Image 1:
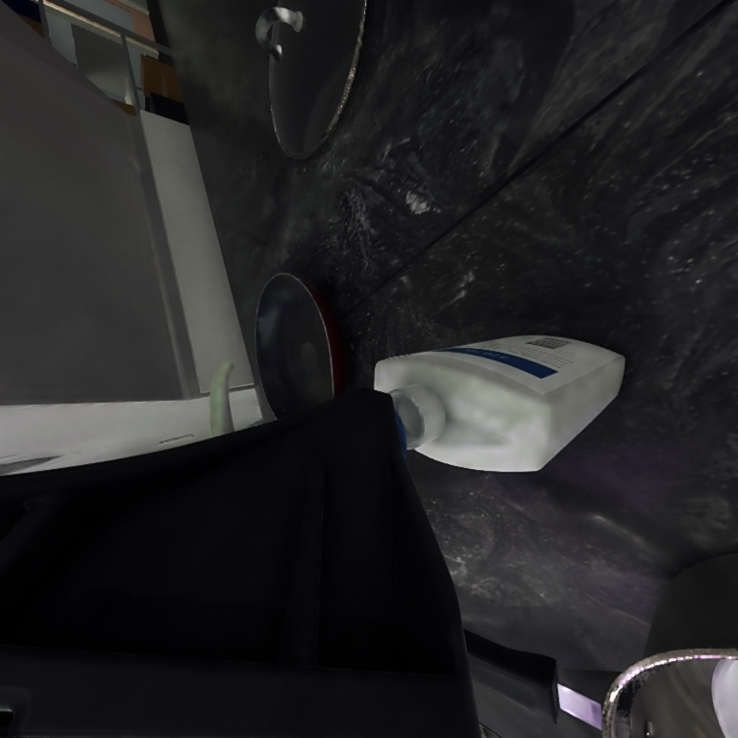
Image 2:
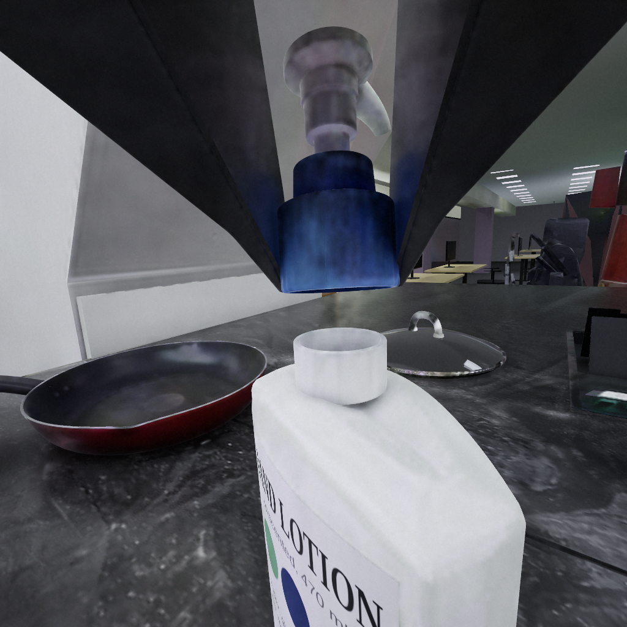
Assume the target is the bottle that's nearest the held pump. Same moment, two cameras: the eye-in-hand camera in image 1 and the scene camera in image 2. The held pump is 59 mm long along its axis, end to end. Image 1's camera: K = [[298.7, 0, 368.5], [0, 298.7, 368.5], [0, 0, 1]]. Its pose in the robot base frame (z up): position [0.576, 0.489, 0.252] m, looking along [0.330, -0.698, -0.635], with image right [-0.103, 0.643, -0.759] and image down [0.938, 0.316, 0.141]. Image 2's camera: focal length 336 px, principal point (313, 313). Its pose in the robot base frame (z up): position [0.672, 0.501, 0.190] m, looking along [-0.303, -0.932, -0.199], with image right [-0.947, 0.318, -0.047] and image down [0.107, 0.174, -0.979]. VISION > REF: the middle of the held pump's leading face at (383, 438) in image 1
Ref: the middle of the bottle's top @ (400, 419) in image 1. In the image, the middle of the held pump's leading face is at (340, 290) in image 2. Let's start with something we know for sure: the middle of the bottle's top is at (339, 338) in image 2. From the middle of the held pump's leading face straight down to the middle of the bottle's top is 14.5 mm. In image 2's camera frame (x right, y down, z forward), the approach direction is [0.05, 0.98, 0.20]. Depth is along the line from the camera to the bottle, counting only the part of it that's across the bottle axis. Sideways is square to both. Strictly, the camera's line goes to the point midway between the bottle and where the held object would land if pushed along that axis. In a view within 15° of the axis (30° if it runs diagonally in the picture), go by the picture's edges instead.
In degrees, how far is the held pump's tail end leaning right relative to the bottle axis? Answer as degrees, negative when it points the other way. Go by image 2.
-1
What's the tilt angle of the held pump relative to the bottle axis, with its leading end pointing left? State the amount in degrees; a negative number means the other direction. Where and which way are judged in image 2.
-1
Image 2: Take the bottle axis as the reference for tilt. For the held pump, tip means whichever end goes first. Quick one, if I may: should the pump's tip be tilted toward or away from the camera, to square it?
Away
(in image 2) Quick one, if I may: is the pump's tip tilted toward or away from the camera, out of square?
Toward
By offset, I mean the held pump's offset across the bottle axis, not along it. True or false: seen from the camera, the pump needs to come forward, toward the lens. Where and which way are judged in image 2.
False
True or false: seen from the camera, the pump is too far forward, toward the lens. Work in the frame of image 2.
True
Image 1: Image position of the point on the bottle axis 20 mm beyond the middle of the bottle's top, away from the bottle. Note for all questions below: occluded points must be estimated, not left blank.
(364, 432)
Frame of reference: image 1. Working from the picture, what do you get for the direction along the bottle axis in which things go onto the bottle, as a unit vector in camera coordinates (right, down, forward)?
[0.76, -0.14, 0.64]
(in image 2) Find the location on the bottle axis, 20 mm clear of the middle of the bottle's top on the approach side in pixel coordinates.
(337, 267)
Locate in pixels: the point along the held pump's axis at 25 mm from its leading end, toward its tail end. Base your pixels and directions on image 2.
(335, 193)
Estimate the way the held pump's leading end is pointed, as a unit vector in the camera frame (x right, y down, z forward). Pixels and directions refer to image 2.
[0.05, 1.00, 0.03]
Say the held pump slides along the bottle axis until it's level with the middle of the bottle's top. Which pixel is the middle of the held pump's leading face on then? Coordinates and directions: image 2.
(341, 343)
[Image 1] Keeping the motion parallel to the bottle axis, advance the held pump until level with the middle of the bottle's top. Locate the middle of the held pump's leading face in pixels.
(408, 428)
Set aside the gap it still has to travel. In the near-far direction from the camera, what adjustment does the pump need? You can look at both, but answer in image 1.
Move it farther from the camera.
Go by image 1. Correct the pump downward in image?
No
